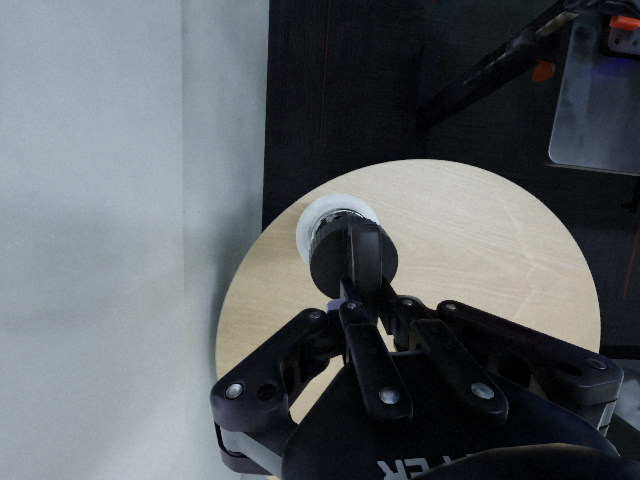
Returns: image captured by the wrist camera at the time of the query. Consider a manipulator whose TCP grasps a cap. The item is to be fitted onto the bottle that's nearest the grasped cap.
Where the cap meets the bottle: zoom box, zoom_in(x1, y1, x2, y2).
zoom_in(260, 140, 430, 310)
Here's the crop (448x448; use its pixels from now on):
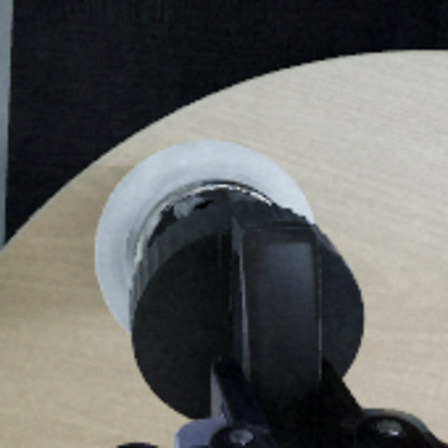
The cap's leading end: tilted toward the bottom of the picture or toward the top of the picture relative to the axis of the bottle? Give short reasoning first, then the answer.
Leading end at [237, 301]
50 mm back along its center line: [270, 393]
If it were straight, that would be at [270, 338]
The difference has a component of 57.4 px toward the bottom of the picture
At about 3.94 px/mm, that's 57.4 / 3.94 = 14.6 mm
Its rear end leans asin(14.6 / 50) = 17° that way, so its leading end points toward the top of the picture
=> Up
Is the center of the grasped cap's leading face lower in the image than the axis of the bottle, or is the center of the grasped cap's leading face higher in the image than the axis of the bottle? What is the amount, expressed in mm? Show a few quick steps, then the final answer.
Leading end at [237, 301], bottle at [220, 267]
Gap along the axis ≈ 20.4 mm
Pushed straight on, it lands at [227, 290]
Its miss has a component of 23.0 px toward the bottom of the picture
Scale that way ≈ 2.85 px/mm
Offset = 23.0 / 2.85 = 8.1 mm
=> 8.1 mm lower
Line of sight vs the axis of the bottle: 11°
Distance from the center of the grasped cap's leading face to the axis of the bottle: 8.5 mm
